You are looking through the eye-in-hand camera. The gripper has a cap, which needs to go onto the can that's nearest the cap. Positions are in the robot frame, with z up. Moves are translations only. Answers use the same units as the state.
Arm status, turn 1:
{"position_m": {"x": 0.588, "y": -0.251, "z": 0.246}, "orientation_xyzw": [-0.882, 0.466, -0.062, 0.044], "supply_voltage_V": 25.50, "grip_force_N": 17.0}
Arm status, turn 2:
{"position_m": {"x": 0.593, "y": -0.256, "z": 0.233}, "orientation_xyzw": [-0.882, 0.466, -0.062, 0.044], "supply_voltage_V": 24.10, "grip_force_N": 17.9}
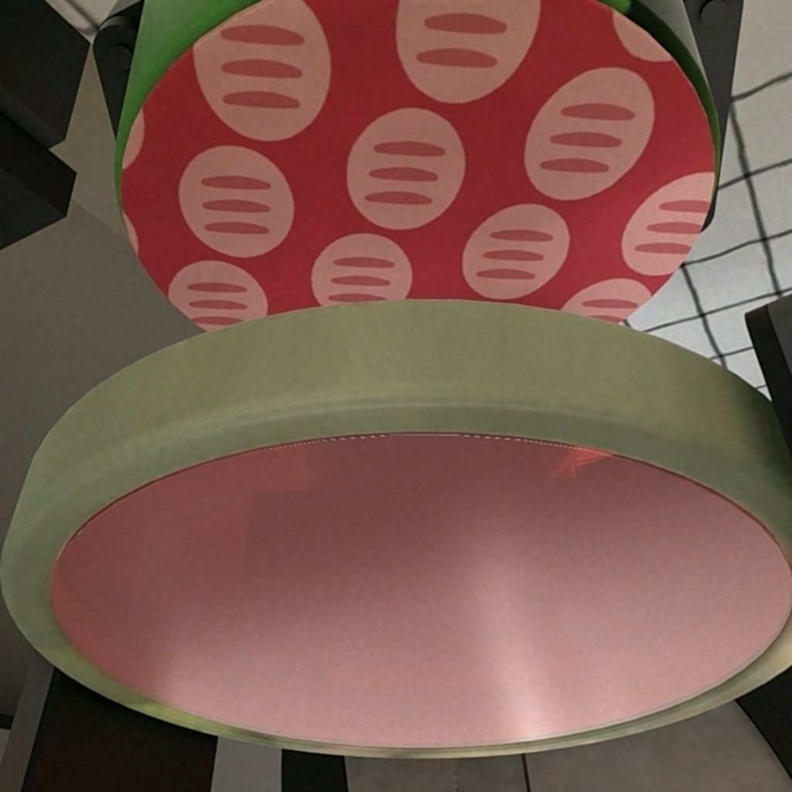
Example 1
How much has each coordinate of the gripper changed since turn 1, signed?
{"x": 0.005, "y": -0.005, "z": -0.013}
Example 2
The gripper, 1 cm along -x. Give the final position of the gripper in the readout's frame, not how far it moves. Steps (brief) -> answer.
Now at {"x": 0.593, "y": -0.256, "z": 0.233}
Move by {"x": -0.010, "y": 0.000, "z": 0.000}
x: 0.593 - 0.010 = 0.583
y: -0.256 + 0.000 = -0.256
z: 0.233 + 0.000 = 0.233
Answer: {"x": 0.583, "y": -0.256, "z": 0.233}
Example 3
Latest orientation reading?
[-0.882, 0.466, -0.062, 0.044]
